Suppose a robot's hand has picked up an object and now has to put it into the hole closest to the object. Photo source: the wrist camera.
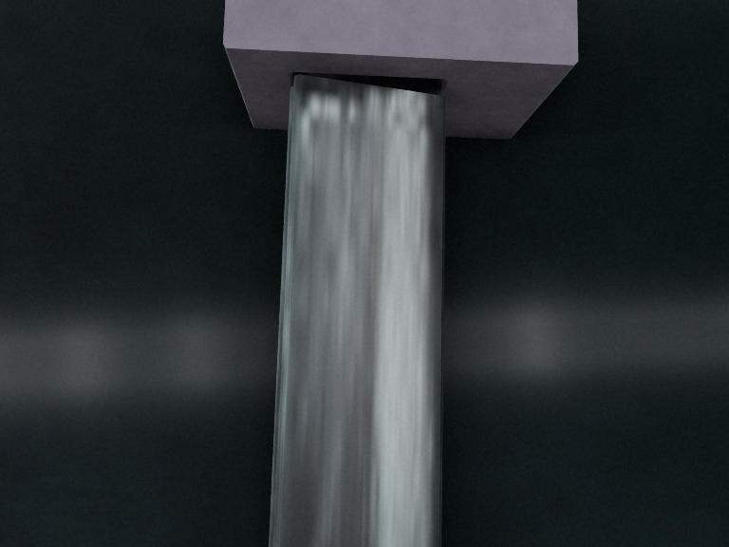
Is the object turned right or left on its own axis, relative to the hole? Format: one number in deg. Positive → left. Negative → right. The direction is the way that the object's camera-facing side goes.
-12
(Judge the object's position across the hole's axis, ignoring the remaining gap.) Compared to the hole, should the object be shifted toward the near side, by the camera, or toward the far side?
Toward the far side, 4 mm.
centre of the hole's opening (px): (367, 85)
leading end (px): (368, 93)
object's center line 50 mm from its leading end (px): (360, 384)
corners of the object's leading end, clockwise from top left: (295, 73), (447, 96), (432, 111), (289, 90)
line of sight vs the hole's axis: 66°
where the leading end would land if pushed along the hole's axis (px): (369, 76)
